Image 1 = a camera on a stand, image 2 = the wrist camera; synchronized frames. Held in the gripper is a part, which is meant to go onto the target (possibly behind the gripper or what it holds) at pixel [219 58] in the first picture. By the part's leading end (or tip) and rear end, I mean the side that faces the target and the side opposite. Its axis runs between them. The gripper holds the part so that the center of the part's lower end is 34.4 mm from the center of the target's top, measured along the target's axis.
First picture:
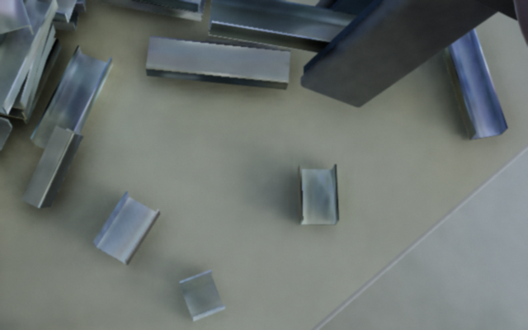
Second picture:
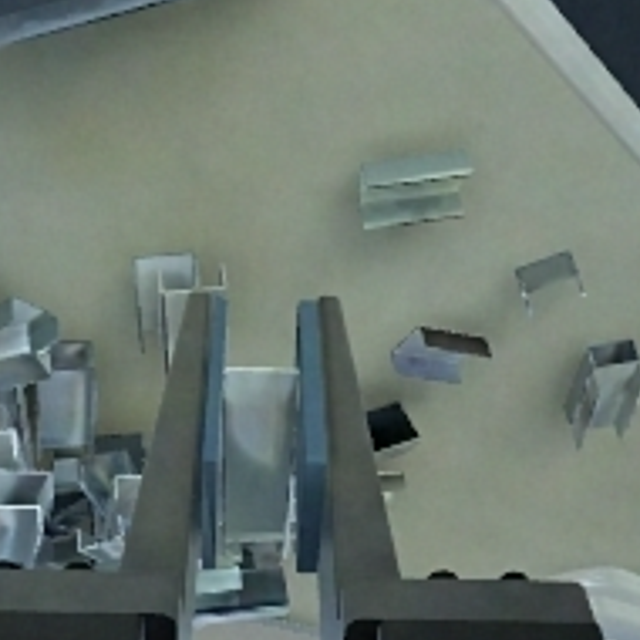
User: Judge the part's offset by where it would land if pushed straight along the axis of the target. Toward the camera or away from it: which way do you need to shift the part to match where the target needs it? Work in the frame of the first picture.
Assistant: Away
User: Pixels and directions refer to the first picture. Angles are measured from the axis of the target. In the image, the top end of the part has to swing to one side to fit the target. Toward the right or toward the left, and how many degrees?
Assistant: Toward the left, 6°
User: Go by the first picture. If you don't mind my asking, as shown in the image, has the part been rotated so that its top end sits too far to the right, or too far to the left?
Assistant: Its top end sits 6° too far to the right.
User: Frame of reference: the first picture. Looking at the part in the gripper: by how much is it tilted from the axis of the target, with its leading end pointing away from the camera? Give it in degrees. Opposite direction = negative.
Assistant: -11
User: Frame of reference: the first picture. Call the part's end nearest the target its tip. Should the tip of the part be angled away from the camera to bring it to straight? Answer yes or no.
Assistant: yes
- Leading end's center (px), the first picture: (293, 33)
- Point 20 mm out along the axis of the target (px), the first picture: (221, 29)
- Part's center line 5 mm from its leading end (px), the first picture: (297, 22)
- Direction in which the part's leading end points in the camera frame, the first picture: [-0.22, 0.48, 0.85]
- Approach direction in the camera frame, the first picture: [-0.09, 0.33, 0.94]
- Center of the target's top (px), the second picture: (194, 359)
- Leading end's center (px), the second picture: (258, 457)
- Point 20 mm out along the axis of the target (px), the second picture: (206, 445)
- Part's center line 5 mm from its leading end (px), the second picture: (257, 481)
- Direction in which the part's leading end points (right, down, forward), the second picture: [-0.01, -0.80, 0.60]
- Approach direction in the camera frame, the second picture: [-0.18, -0.86, 0.48]
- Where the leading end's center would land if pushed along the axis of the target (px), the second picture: (231, 296)
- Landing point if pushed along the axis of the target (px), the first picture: (280, 83)
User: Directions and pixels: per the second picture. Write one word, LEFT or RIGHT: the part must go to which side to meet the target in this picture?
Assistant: LEFT
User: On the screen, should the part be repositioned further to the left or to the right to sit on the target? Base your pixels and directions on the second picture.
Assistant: It should be repositioned further to the left.
